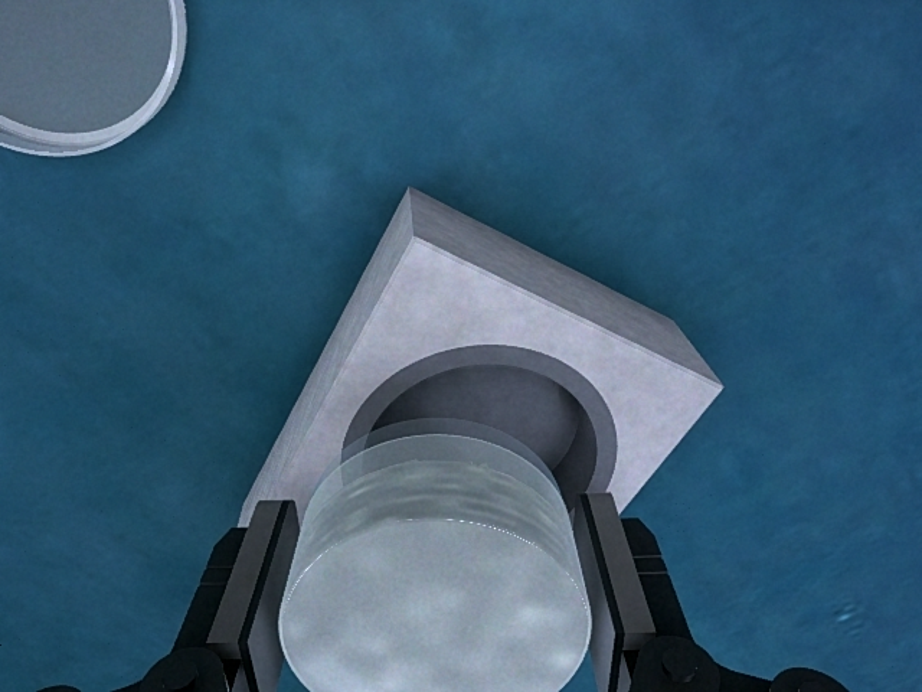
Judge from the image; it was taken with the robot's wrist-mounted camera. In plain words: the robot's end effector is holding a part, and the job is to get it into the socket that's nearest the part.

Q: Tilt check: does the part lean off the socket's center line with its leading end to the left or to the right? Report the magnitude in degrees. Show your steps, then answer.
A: Leading end at (437, 524)
30 mm back along its center line: (435, 636)
If it were straight, that would be at (447, 639)
The difference has a component of 10.9 px to the left
At about 5.47 px/mm, that's 10.9 / 5.47 = 2.0 mm
Its rear end leans asin(2.0 / 30) = 4° that way, so its leading end points to the right
=> 4° right
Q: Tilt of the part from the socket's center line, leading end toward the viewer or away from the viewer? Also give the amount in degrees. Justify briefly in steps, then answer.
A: If it were straight, the part would be seen about 43° from end-on
It's seen about 41° from end-on
Its rear end leans 43 - 41 = 2° toward the viewer, so its leading end points away from the viewer
=> 2° away
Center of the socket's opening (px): (480, 466)
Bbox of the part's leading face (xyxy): [309, 417, 563, 614]
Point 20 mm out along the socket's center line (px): (491, 523)
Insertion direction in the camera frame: [-0.09, -0.48, 0.87]
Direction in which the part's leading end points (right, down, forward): [-0.02, -0.46, 0.89]
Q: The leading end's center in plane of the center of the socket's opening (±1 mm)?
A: No
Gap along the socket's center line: 18.8 mm
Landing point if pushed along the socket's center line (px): (432, 469)
